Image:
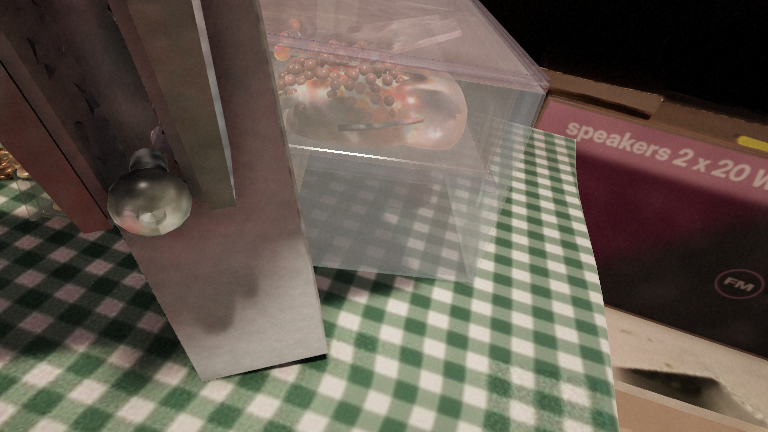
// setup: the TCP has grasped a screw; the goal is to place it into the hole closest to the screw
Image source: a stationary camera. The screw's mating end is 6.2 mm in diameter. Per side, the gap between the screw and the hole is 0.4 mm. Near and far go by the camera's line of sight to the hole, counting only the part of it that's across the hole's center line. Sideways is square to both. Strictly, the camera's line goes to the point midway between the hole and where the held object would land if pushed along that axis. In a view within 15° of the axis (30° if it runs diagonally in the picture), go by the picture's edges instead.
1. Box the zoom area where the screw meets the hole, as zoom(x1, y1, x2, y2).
zoom(20, 30, 230, 240)
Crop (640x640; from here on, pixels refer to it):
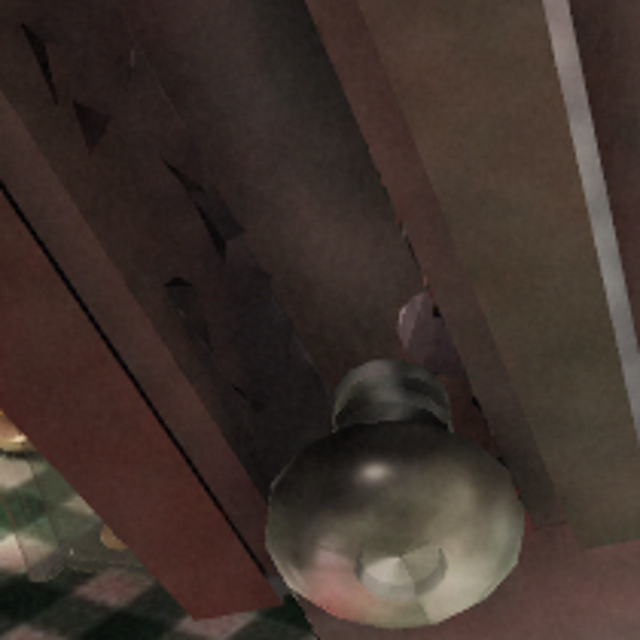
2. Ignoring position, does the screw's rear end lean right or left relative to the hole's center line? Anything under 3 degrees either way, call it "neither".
Right
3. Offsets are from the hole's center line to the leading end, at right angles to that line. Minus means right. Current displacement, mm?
2.1 mm
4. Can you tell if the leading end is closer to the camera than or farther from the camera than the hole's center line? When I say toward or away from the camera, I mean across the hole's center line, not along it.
Closer
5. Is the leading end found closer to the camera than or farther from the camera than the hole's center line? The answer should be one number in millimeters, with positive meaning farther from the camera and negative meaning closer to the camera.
-2.5
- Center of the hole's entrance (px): (453, 333)
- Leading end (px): (392, 405)
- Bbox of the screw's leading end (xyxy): [333, 359, 450, 449]
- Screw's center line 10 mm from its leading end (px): (398, 501)
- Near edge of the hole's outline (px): (466, 291)
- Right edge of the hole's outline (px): (506, 350)
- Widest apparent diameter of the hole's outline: 111 px
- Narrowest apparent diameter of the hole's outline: 86 px
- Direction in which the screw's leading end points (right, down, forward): [-0.40, -0.59, 0.70]
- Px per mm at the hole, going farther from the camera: 12.8
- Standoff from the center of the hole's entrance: 14.8 mm
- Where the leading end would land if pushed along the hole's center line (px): (430, 291)
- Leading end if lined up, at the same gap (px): (420, 450)
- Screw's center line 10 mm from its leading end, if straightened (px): (361, 502)
